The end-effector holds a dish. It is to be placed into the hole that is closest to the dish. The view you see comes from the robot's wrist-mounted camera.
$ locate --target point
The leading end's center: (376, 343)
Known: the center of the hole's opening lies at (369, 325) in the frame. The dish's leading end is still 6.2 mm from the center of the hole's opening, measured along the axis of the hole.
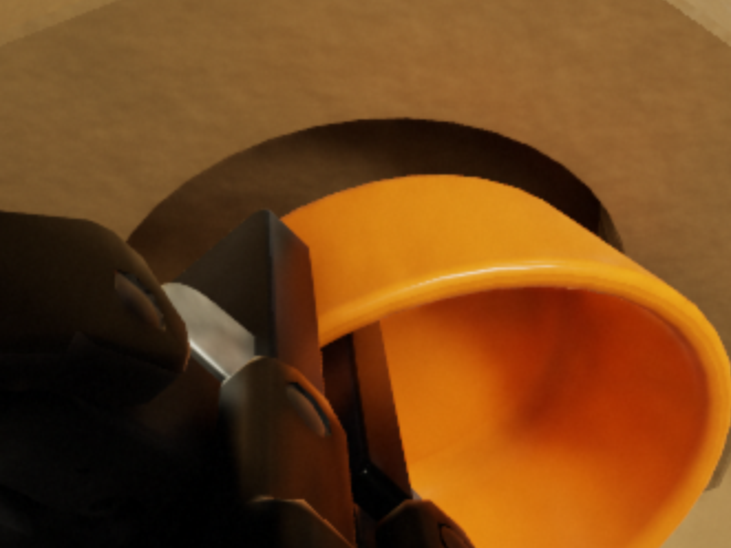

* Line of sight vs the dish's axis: 50°
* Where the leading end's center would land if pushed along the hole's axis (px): (371, 309)
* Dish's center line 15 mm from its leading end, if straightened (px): (390, 433)
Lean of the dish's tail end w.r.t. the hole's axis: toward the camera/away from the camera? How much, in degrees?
Away, 1°
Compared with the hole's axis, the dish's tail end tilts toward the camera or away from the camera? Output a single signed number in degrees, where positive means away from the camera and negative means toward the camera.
1
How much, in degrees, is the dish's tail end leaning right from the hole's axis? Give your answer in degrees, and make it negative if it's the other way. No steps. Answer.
10
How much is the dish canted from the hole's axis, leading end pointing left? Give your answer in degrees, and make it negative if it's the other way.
10
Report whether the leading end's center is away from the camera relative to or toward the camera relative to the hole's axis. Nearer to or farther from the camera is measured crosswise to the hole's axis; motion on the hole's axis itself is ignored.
Toward
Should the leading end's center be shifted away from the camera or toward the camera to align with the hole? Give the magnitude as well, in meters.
Away, 0.0031 m
